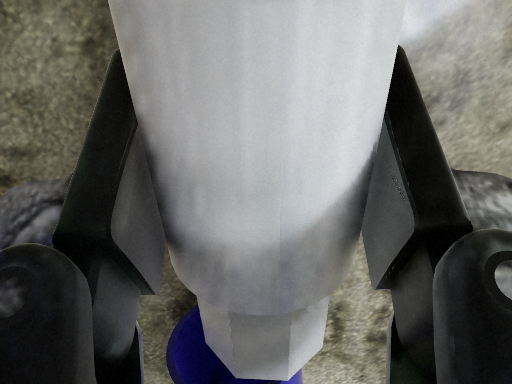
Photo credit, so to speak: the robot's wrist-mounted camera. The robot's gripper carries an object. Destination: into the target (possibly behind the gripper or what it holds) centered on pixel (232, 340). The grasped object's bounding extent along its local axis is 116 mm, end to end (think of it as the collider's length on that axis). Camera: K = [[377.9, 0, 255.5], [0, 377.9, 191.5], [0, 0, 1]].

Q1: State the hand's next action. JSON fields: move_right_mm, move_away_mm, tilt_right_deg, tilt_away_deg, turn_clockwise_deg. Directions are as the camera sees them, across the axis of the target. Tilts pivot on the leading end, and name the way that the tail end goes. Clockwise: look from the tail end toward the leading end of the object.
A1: {"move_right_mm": -9.0, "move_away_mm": 3.2, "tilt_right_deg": -4, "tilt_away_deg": 8, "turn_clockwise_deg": 0}

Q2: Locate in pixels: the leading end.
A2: (264, 323)

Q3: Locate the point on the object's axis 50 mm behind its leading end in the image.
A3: (261, 159)

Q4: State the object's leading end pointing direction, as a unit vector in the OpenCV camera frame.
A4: [0.03, 0.79, 0.62]

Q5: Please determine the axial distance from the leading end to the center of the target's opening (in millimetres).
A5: 7.4 mm

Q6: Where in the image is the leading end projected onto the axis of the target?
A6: (228, 321)

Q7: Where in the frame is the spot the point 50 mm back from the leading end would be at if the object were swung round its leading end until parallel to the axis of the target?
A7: (237, 144)

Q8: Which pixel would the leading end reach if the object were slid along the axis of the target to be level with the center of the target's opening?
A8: (267, 342)
